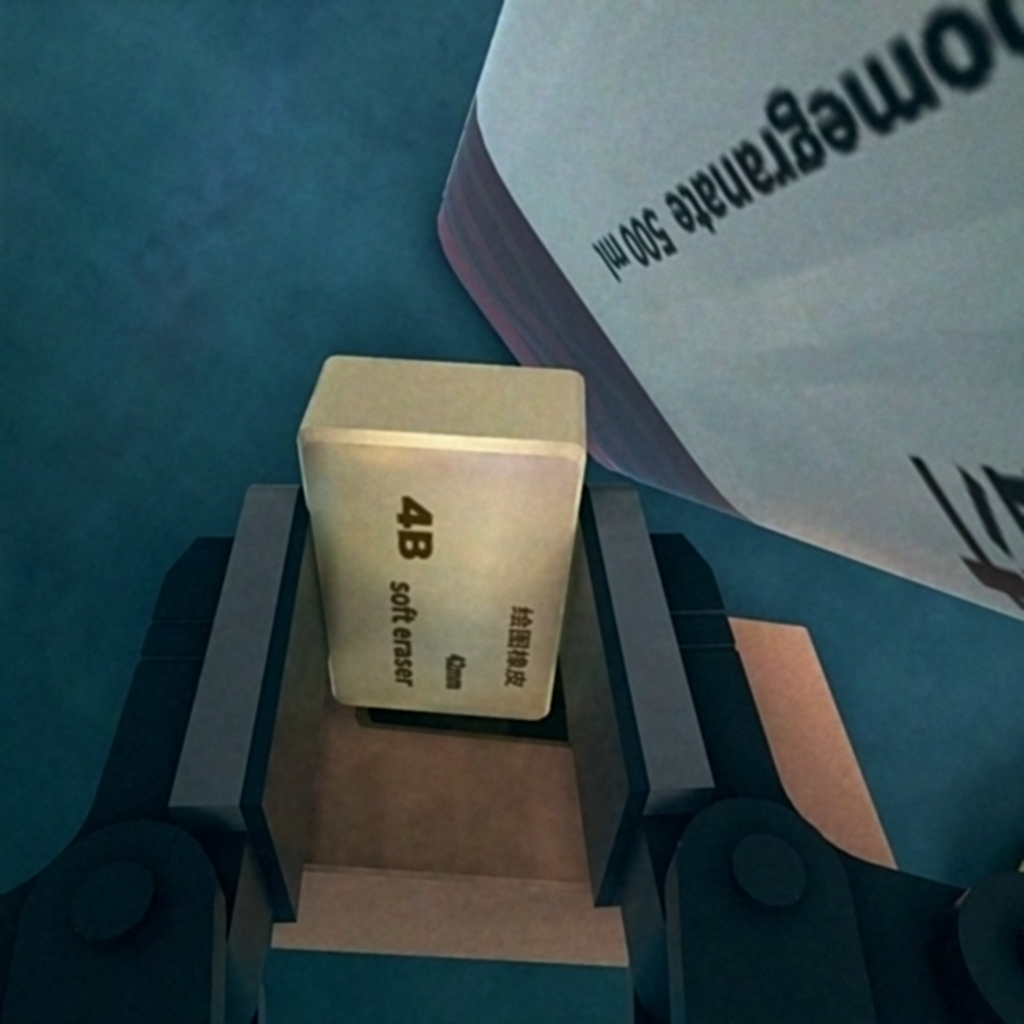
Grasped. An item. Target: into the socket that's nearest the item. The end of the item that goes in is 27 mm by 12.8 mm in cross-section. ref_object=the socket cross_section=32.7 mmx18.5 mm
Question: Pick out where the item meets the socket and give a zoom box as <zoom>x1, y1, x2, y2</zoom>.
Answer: <zoom>150, 350, 740, 940</zoom>
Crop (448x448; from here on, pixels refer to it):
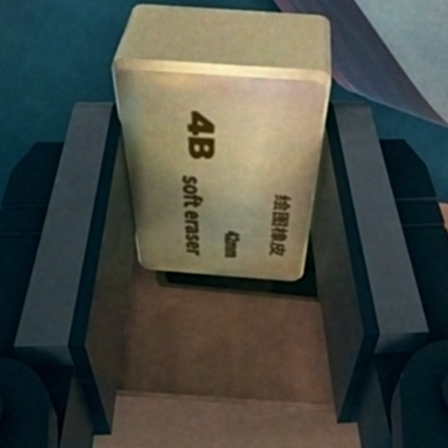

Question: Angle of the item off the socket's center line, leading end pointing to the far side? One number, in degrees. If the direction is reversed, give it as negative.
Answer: 4

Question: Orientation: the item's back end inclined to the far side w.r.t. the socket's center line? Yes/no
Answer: No

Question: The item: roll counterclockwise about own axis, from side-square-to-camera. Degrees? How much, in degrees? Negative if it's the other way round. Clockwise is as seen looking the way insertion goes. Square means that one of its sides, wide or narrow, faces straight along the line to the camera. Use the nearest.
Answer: -7

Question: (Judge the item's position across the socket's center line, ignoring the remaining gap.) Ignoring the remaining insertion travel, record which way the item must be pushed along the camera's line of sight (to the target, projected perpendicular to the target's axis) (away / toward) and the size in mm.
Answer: Away, 5.7 mm

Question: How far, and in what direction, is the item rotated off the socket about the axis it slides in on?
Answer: 5 degrees clockwise

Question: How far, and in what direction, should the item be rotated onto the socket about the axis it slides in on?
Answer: 5 degrees counterclockwise

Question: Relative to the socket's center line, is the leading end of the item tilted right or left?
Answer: Right

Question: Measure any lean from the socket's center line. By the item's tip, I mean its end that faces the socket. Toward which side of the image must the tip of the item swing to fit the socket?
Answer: Left

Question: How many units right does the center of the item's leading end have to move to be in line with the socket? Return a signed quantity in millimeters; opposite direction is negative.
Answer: 5.8

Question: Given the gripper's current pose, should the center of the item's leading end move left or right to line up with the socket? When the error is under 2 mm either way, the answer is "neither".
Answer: Right

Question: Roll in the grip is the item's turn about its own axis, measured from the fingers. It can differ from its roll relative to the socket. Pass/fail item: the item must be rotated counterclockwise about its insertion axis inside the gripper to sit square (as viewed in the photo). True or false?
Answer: True

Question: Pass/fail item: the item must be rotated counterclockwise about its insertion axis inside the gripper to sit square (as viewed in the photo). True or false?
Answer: True
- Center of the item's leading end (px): [225, 247]
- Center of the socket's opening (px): [259, 248]
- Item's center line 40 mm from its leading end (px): [222, 60]
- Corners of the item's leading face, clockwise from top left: [154, 213], [303, 222], [302, 284], [140, 274]
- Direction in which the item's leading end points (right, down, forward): [-0.04, 0.73, 0.68]
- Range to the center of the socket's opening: 12.1 cm
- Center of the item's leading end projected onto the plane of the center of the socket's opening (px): [220, 262]
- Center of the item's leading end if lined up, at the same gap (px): [264, 233]
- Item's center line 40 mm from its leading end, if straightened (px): [278, 61]
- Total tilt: 11°
